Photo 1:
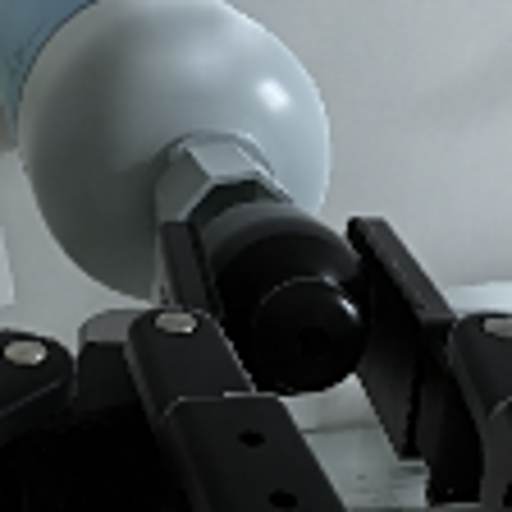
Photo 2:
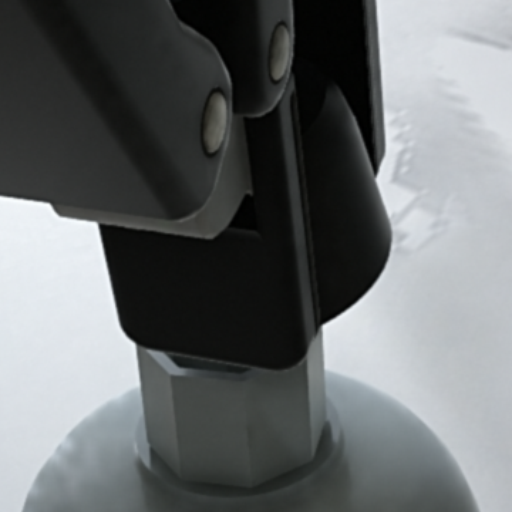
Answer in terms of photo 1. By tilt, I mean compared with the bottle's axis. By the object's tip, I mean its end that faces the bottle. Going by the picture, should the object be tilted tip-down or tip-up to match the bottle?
tip-up

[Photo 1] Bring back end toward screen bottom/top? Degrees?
Toward screen bottom, 12.8°

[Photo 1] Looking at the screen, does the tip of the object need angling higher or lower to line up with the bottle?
Higher

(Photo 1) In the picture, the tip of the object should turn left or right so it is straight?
left

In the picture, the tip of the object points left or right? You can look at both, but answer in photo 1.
right

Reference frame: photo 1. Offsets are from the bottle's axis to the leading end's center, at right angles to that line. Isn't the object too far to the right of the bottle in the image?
Yes

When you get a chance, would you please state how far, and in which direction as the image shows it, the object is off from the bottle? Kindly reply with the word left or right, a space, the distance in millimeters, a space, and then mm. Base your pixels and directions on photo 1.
right 3 mm

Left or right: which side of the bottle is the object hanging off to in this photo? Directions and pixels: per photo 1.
right

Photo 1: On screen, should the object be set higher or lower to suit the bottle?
higher
